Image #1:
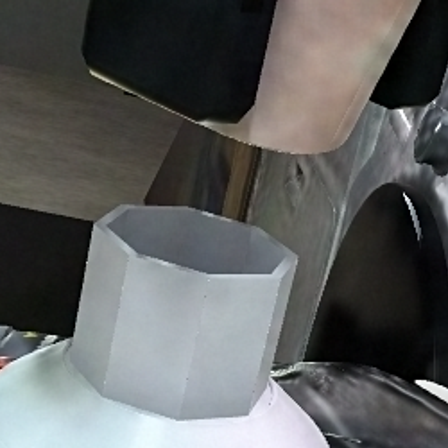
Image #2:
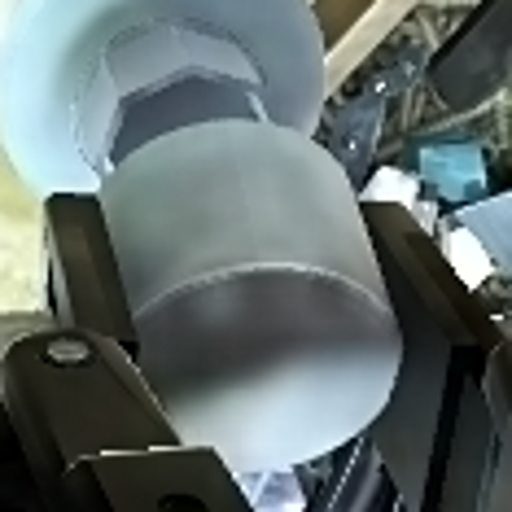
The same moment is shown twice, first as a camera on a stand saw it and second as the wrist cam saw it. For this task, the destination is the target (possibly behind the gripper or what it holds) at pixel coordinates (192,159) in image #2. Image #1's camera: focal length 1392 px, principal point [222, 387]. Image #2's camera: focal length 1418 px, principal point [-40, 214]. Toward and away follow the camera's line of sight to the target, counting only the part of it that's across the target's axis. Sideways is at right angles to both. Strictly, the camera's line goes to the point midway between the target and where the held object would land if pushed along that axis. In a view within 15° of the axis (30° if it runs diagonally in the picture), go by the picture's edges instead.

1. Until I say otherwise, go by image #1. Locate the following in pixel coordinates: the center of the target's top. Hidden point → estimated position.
[197, 239]

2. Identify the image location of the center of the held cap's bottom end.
[230, 77]

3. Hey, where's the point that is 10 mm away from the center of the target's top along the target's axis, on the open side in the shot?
[212, 166]

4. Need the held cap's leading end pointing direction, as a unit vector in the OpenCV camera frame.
[-0.39, 0.73, 0.56]

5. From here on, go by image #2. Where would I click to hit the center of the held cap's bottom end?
[218, 225]

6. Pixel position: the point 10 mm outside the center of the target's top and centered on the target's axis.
[205, 188]

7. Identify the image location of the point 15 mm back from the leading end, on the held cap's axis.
[237, 311]

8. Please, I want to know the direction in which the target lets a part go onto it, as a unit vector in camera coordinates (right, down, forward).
[-0.02, -0.40, 0.92]

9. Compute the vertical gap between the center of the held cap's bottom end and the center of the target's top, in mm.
21.4

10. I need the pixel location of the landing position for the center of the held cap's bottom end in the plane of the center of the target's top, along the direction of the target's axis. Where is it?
[189, 161]

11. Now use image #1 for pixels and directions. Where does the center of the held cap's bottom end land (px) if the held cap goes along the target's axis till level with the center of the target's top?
[196, 240]

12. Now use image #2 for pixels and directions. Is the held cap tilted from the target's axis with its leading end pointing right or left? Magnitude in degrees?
8 degrees right

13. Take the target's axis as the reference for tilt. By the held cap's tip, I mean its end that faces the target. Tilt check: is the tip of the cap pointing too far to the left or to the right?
right

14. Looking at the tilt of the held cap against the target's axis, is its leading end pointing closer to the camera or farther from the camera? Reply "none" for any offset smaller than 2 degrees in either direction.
Closer

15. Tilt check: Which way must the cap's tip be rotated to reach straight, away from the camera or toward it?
The tip must be rotated 15° away from the camera.
